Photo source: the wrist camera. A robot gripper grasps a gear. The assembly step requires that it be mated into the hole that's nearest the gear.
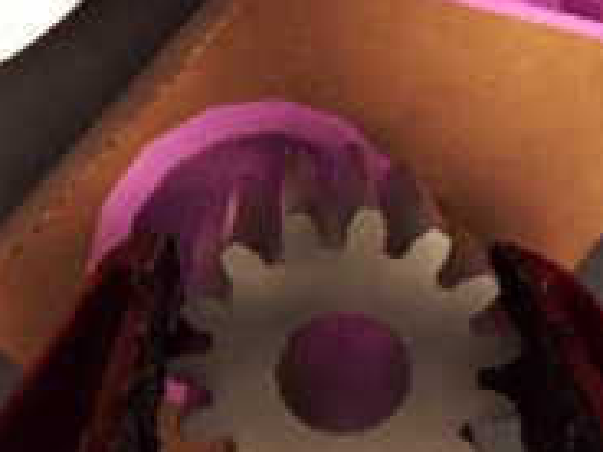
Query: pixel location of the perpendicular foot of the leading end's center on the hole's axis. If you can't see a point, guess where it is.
(281, 304)
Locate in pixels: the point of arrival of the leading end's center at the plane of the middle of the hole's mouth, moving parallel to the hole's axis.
(303, 237)
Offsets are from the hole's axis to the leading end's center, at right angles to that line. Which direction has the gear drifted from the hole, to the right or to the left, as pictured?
It has drifted to the right.
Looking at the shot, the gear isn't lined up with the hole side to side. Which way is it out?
Right
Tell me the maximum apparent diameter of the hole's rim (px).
269 px
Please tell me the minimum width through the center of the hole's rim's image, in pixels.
245 px
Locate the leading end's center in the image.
(331, 274)
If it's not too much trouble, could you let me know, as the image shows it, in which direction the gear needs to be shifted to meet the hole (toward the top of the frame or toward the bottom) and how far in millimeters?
Toward the bottom of the frame, 3.8 mm
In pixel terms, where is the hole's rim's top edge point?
(259, 131)
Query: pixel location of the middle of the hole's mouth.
(259, 262)
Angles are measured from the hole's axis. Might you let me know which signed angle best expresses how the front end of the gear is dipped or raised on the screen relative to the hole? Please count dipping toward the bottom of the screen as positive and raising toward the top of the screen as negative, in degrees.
-3°
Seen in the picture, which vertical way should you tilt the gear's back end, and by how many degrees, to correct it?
Up, 3°
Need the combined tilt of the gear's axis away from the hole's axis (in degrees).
15°
